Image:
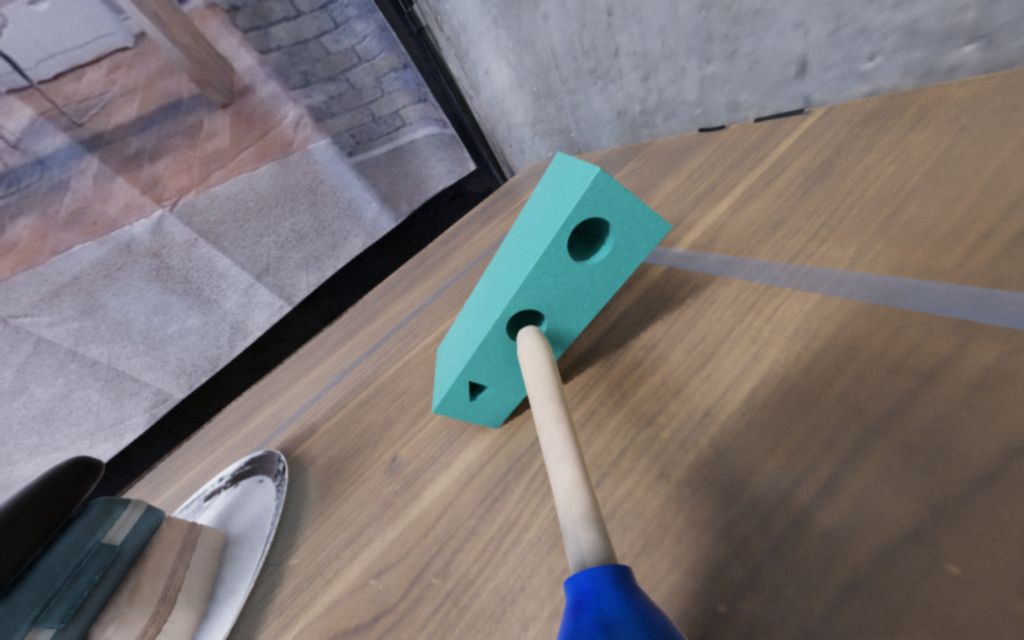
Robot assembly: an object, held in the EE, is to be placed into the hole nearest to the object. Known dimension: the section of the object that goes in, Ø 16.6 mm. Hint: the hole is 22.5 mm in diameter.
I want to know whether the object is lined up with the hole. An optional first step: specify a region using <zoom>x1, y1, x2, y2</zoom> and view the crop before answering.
<zoom>440, 290, 620, 470</zoom>
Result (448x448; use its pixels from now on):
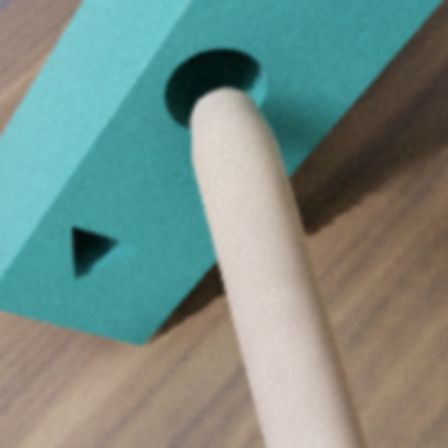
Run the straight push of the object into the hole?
Yes. It's lined up and straight, so slide it straight in.
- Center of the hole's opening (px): (216, 92)
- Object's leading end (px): (222, 109)
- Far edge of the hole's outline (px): (228, 130)
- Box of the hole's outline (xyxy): [164, 48, 267, 132]
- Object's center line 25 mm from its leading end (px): (245, 190)
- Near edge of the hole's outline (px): (202, 51)
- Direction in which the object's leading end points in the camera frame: [-0.12, -0.55, 0.83]
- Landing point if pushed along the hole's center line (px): (217, 92)
